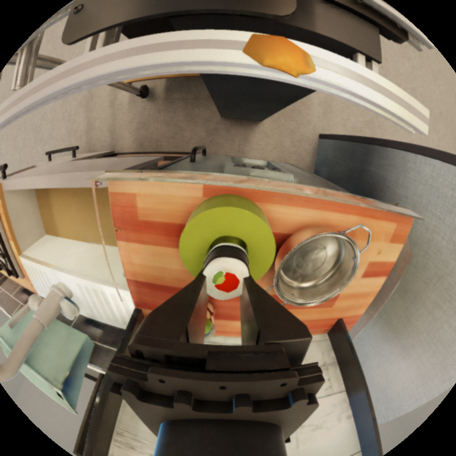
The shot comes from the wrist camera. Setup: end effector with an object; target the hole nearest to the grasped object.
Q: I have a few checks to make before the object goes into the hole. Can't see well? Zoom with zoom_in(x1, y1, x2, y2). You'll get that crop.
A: zoom_in(170, 220, 270, 320)
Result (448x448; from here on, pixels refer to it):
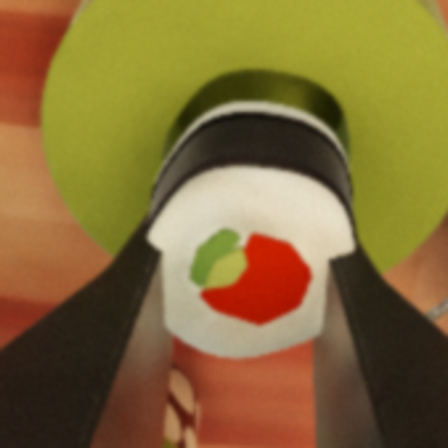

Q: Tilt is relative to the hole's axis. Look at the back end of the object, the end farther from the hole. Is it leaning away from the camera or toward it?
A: Toward it

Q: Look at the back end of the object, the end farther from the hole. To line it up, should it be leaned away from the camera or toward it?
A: Away

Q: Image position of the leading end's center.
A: [252, 186]

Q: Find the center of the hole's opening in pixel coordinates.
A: [256, 150]

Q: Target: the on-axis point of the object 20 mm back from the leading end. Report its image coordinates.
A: [247, 241]

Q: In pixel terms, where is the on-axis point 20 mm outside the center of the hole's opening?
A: [253, 216]

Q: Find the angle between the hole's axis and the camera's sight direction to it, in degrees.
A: 34

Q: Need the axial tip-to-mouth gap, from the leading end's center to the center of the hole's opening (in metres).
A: 0.012
